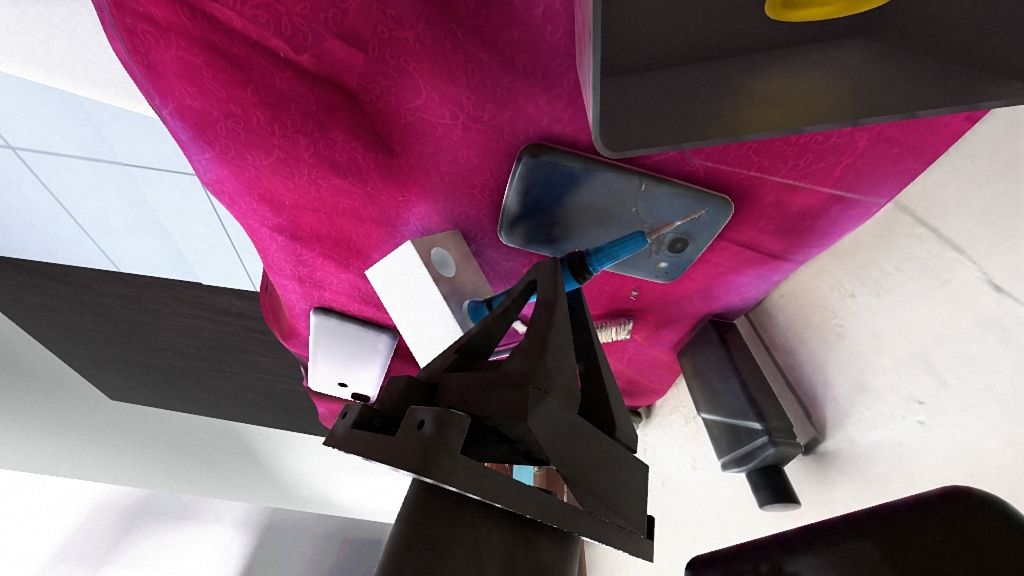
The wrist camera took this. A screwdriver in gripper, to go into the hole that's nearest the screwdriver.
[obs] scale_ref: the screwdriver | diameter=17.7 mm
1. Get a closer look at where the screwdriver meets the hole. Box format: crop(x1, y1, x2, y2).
crop(410, 270, 510, 370)
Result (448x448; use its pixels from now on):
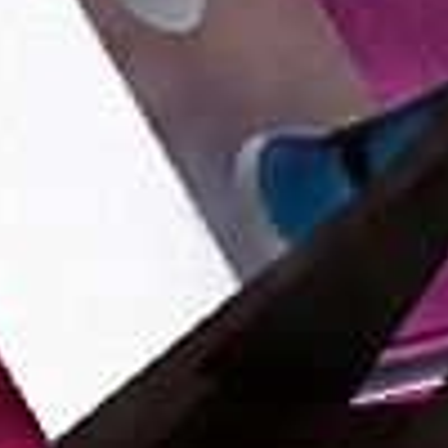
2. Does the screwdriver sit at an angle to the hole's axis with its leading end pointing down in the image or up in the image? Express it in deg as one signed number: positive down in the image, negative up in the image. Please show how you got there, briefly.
Leading end at (302, 196)
10 mm back along its center line: (362, 169)
If it were straight, that would be at (362, 167)
The difference has a component of 1.7 px down in the image
At about 8.08 px/mm, that's 1.7 / 8.08 = 0.2 mm
Its tail end leans asin(0.2 / 10) = 1° that way, so its leading end points up in the image
So: -1
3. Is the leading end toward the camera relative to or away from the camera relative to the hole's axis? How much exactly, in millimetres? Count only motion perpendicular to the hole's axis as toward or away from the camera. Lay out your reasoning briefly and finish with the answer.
Leading end at (302, 196), hole at (286, 203)
Gap along the axis ≈ 1.4 mm
Pushed straight in, it lands at (294, 200)
Its miss has a component of 8.1 px away from the camera
Scale that way ≈ 4.64 px/mm
Offset = 8.1 / 4.64 = 1.7 mm
So: 1.7 mm away
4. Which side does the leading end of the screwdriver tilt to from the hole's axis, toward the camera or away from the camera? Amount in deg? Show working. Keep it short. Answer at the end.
If it were straight, the screwdriver would be seen about 55° from end-on
It's seen about 54° from end-on
Its tail end leans 55 - 54 = 1° toward the camera, so its leading end points away from the camera
So: 1 deg away
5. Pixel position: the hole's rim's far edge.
(323, 185)
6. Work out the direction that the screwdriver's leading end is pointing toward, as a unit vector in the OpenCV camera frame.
[-0.79, 0.37, 0.49]
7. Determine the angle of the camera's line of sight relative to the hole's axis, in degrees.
54
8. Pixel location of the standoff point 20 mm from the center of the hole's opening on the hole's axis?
(409, 143)
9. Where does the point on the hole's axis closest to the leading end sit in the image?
(295, 199)
